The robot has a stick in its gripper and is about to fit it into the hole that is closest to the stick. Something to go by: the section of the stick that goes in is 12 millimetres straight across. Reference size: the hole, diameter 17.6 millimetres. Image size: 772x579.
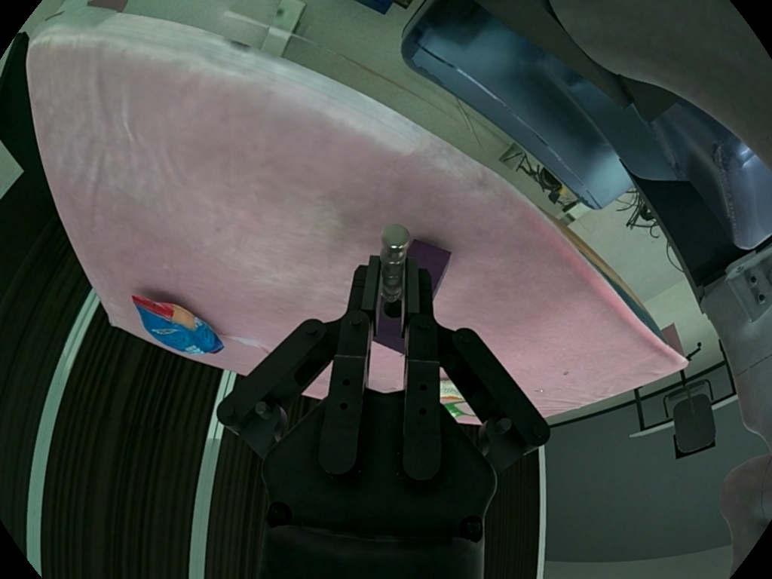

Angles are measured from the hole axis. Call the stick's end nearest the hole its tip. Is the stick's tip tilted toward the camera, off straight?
No.
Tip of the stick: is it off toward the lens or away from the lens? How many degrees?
Away from the lens, 16°
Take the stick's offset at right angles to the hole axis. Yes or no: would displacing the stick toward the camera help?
No
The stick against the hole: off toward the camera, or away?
toward the camera
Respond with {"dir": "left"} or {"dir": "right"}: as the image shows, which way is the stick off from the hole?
{"dir": "left"}
